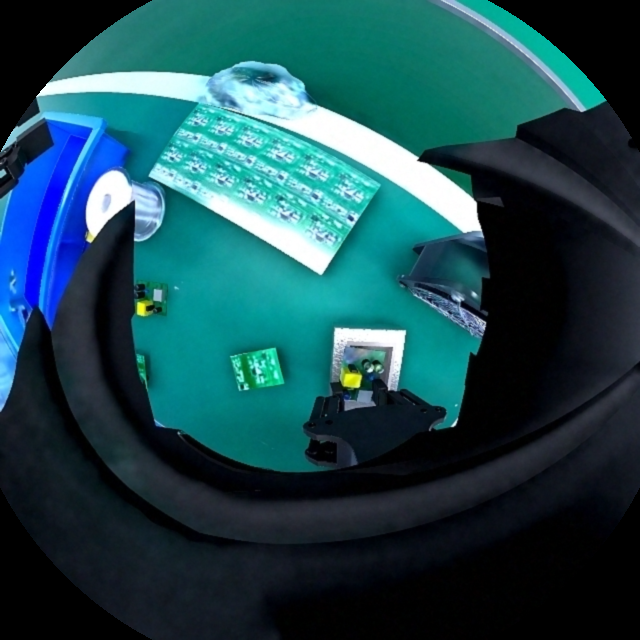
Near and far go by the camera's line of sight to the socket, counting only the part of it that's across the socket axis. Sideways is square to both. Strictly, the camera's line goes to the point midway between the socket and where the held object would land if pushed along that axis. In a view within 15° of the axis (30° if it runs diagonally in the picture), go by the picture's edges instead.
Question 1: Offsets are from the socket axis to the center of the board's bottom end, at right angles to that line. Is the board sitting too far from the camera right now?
No
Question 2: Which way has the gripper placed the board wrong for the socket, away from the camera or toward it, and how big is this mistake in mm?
Toward the camera, 7.8 mm.
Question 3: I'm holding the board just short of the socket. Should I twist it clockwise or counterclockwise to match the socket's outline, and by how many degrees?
Counterclockwise, 6.0 degrees.
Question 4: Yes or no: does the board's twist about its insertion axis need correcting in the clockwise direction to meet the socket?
No
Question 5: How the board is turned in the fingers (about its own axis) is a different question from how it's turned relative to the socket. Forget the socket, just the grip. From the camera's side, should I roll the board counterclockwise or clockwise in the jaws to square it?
counterclockwise
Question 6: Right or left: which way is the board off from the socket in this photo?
It's off to the left.
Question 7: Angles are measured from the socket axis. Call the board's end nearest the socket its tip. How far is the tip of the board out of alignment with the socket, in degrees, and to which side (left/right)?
5.5 degrees, left
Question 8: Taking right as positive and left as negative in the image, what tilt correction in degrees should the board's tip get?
5.5°
